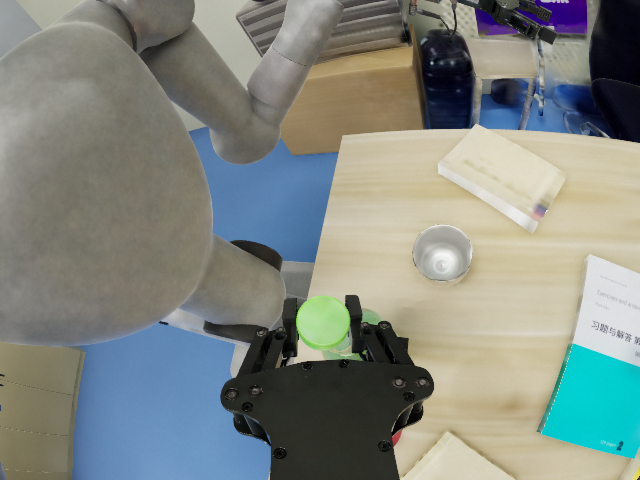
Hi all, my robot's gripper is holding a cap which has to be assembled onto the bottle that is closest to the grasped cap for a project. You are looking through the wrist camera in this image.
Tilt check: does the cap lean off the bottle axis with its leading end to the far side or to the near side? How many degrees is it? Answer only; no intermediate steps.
Far side, 18°
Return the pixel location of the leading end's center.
(322, 326)
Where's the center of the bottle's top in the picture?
(339, 335)
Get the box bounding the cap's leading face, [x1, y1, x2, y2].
[297, 302, 347, 350]
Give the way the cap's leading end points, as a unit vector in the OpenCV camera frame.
[0.01, 0.47, 0.88]
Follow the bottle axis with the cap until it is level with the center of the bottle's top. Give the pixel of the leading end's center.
(339, 333)
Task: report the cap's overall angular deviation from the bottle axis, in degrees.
20°
